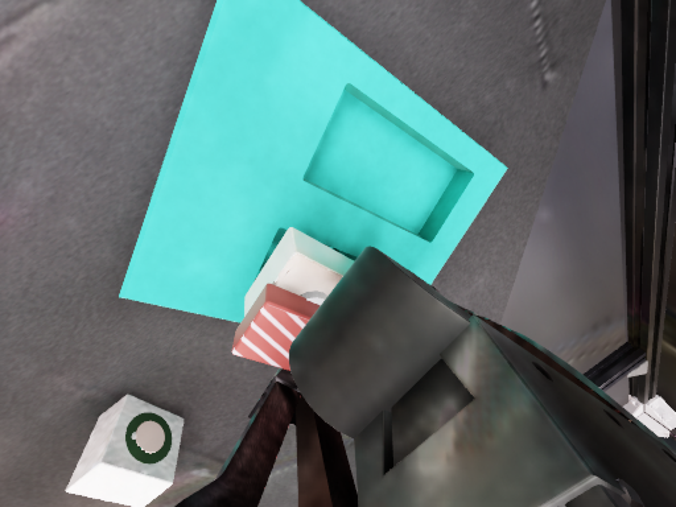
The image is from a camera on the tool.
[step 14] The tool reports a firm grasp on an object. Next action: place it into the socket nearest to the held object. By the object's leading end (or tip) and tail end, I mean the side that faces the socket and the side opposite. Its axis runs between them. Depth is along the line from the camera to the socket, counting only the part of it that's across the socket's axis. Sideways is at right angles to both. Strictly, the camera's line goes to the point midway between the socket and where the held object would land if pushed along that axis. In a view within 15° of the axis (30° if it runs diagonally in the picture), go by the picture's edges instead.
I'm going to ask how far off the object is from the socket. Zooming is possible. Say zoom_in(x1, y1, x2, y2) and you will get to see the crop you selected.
zoom_in(150, 40, 490, 380)
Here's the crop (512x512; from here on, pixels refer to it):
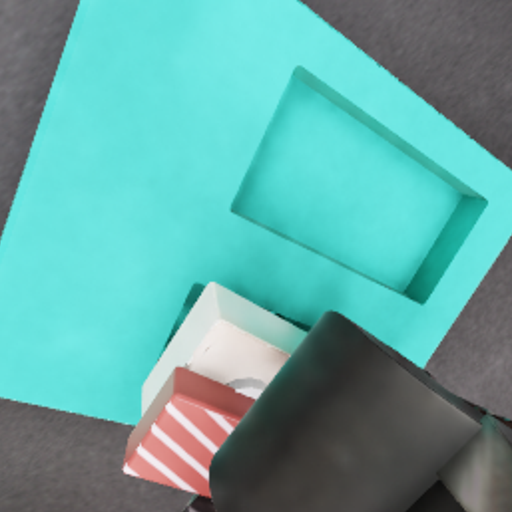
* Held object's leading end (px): (285, 384)
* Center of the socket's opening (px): (276, 374)
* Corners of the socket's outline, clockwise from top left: (194, 281), (390, 357), (336, 443), (140, 395)
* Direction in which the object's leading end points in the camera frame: [-0.19, -0.48, 0.86]
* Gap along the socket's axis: 12.0 mm

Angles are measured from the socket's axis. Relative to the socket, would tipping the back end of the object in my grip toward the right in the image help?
Yes

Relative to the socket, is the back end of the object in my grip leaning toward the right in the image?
No

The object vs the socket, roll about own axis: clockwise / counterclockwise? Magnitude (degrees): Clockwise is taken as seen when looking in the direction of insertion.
Clockwise, 6°

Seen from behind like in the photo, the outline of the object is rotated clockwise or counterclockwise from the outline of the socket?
clockwise

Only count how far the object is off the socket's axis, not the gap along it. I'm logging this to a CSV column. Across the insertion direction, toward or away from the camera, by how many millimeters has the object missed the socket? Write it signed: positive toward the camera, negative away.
4.3

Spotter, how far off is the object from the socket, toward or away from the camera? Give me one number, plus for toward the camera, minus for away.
+4.3 mm
